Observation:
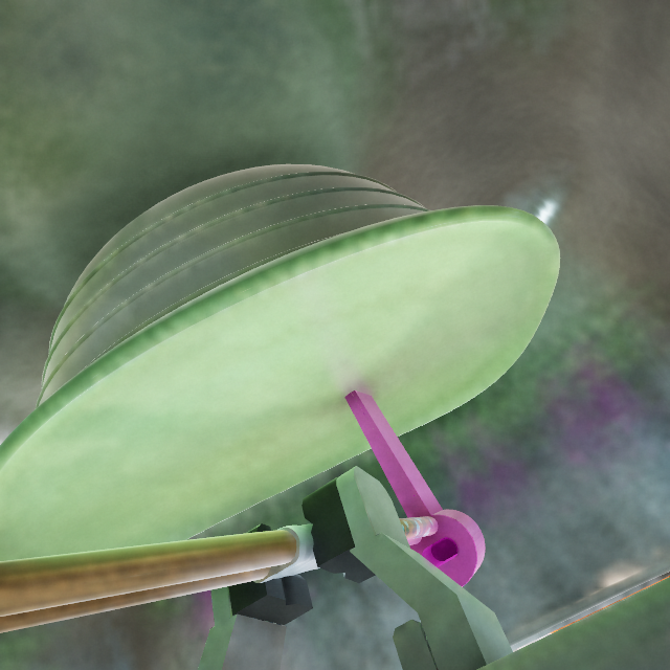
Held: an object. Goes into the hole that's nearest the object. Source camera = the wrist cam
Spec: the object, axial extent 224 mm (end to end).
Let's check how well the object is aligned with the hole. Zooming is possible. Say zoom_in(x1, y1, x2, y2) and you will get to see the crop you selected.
zoom_in(360, 480, 480, 600)
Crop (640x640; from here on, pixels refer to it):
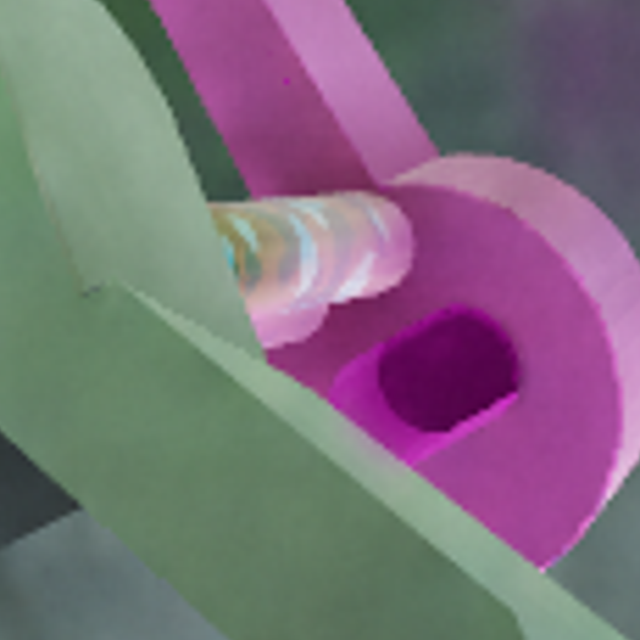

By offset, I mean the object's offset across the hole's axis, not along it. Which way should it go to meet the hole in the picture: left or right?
Right

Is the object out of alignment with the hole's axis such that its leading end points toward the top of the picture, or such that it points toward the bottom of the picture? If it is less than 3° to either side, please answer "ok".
down

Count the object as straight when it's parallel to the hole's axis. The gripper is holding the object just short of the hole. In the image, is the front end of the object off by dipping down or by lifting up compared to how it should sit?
down

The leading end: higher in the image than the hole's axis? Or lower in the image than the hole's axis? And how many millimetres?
higher, 8.2 mm

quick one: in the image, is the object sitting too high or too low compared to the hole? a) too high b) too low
a
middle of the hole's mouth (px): [423, 388]
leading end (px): [331, 266]
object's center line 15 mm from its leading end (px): [274, 275]
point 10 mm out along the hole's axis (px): [394, 410]
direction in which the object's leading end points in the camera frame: [0.40, 0.27, 0.87]
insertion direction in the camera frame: [0.37, 0.20, 0.91]

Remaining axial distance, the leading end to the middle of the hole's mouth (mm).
Hard to tell when looking along the axis: about 0 to 6 mm. A side view would settle it.
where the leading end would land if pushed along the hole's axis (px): [335, 264]
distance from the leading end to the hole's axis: 10.3 mm
